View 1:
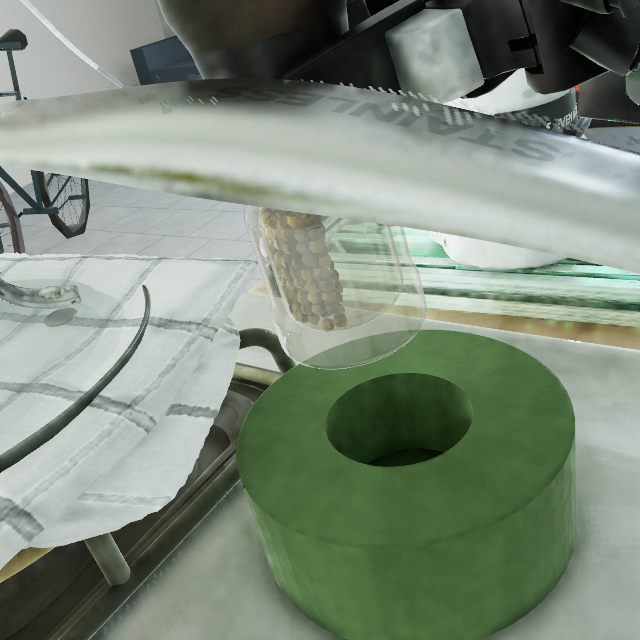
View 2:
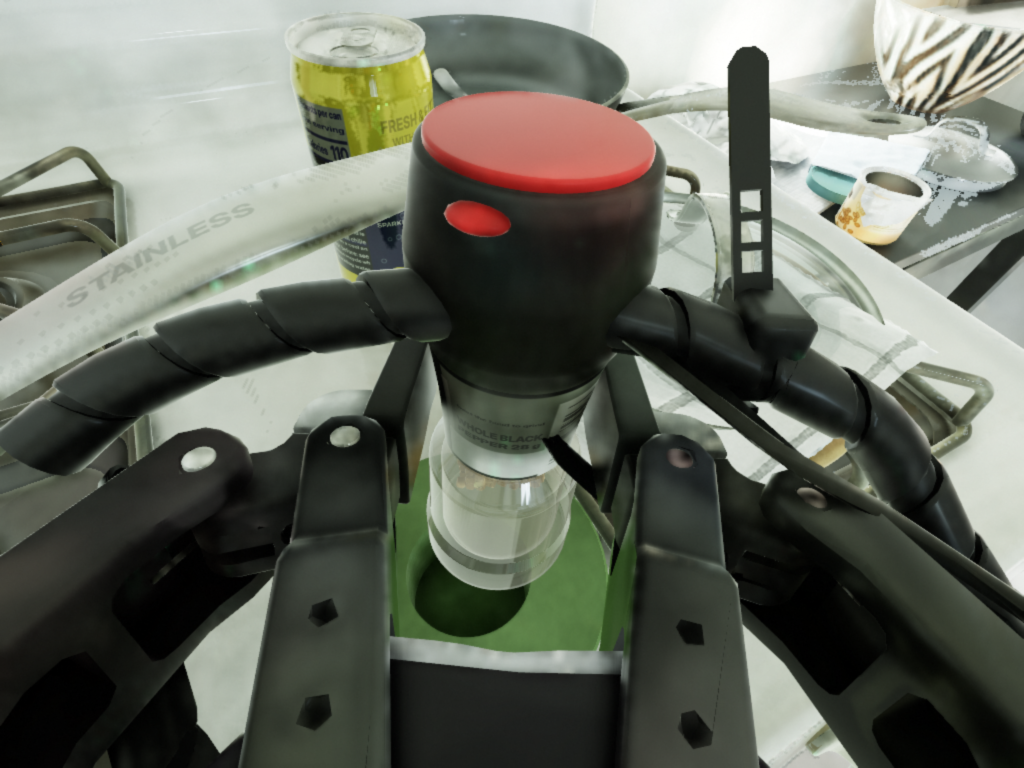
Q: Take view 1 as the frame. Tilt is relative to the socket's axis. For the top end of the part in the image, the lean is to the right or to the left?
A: left

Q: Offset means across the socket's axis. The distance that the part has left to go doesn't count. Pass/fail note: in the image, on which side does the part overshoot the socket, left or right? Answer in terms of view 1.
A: Left

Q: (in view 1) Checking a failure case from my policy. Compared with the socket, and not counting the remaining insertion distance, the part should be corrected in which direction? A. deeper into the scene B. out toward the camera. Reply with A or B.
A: B

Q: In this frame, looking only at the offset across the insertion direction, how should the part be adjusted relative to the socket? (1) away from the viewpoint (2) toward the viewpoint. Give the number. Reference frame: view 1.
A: 2

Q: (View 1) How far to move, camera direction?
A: 6.1 mm toward the camera.
